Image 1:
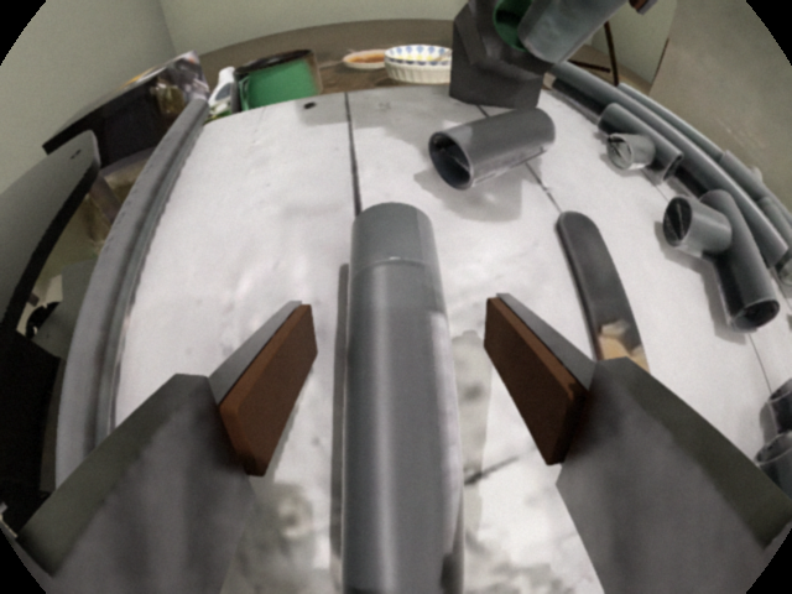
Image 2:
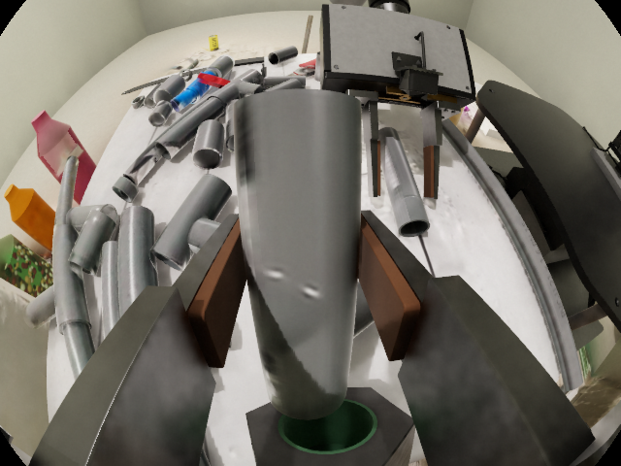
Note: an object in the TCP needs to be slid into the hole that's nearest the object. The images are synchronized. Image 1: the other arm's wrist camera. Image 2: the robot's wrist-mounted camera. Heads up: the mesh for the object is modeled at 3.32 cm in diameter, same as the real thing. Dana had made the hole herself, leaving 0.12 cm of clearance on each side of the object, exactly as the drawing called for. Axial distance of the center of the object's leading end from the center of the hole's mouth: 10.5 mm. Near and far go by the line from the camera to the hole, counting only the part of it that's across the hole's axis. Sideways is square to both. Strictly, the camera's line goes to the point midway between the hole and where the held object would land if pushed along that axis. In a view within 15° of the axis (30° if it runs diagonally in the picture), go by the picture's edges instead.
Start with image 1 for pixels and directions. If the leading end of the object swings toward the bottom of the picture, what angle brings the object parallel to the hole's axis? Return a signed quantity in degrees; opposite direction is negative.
-19.4
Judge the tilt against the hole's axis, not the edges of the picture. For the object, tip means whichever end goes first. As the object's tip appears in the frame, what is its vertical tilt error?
Tip tilted down
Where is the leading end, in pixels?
x=545, y=39
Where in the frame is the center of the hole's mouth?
x=524, y=22
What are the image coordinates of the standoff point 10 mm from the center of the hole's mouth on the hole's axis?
x=531, y=18
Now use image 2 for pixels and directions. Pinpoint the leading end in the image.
x=307, y=388
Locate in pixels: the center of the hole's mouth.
x=327, y=422
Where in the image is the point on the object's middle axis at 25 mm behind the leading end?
x=305, y=347
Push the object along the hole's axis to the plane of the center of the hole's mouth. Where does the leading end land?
x=308, y=407
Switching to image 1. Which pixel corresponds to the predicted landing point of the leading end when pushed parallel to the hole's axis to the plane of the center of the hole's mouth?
x=536, y=42
